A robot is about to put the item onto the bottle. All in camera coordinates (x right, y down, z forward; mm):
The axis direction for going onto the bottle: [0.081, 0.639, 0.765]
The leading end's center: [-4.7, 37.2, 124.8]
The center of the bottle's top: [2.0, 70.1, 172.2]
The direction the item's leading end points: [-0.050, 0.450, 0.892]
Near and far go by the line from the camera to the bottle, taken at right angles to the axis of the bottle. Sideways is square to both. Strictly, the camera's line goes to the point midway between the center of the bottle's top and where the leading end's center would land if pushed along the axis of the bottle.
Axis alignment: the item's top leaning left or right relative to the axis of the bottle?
right
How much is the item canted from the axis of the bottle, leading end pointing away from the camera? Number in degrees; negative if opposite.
+15
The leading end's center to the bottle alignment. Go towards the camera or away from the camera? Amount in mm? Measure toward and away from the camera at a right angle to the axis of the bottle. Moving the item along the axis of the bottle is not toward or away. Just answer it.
4.6 mm away
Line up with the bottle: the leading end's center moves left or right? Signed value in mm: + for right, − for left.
+3.2
